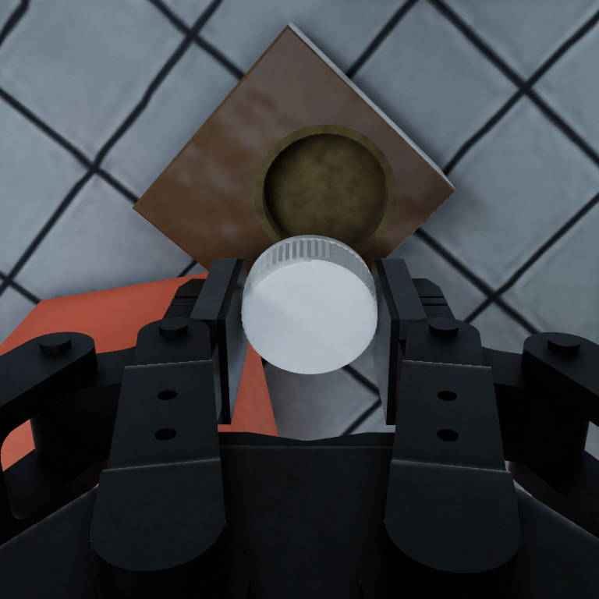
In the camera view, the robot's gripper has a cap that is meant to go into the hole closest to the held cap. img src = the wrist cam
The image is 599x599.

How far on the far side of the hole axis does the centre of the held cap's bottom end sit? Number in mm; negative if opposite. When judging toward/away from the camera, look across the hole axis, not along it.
16.6
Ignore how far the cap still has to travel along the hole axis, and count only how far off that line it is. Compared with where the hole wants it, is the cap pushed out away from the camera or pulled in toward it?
Pushed out
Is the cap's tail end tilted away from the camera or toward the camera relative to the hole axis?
Away
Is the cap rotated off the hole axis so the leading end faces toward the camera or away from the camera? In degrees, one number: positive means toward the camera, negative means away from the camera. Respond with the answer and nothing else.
6
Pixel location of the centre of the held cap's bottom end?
(309, 293)
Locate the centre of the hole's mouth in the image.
(325, 197)
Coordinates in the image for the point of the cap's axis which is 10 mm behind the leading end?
(309, 315)
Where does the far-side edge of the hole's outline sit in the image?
(326, 256)
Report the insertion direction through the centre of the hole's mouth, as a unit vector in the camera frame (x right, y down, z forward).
[0.02, -0.40, 0.92]
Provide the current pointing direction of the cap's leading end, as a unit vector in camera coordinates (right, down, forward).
[0.01, -0.48, 0.88]
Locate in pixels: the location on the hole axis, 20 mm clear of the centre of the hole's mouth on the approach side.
(326, 220)
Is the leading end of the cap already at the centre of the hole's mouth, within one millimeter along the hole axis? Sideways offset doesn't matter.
No
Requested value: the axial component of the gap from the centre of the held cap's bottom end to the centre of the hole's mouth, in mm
21.1
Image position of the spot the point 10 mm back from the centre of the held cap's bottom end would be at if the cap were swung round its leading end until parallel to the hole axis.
(309, 311)
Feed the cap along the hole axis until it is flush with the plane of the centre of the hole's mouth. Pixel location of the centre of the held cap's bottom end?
(309, 261)
